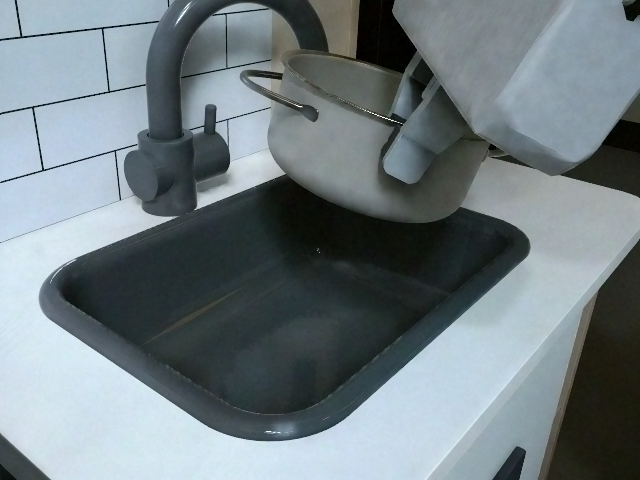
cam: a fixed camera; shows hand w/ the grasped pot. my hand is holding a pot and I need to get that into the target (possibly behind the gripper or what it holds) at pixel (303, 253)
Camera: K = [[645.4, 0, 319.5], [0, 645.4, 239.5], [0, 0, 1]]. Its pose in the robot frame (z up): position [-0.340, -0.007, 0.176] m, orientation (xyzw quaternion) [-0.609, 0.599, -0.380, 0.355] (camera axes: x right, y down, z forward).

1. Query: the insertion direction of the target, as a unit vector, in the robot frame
[0.00, 0.00, -1.00]
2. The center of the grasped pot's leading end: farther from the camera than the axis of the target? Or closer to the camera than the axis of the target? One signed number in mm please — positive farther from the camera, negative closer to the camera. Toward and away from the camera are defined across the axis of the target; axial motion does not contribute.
19.8
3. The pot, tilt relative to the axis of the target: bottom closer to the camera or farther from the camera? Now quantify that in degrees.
Closer, 1°
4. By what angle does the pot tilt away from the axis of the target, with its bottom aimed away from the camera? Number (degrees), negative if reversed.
-1
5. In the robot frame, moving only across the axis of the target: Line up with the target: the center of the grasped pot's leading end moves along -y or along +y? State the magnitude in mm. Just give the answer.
+y, 29.7 mm
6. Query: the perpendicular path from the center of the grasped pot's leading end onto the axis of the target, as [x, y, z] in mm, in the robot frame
[-18.6, 29.7, 0.0]
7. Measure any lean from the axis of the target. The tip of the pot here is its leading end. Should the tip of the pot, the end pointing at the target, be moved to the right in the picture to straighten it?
Yes
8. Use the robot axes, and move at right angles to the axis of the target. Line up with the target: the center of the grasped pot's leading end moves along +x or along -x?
-x
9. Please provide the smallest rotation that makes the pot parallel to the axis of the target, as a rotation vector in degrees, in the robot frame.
[-15, -1, 0]
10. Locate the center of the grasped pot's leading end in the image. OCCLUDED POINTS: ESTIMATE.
(359, 181)
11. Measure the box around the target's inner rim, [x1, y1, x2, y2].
[30, 163, 528, 439]
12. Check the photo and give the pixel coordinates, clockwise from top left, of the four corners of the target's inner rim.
(30, 278), (315, 163), (528, 232), (278, 439)
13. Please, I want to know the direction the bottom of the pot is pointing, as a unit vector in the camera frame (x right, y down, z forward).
[-0.30, 0.85, 0.43]
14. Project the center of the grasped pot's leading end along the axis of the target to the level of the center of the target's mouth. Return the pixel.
(355, 239)
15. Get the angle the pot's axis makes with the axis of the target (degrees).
15°
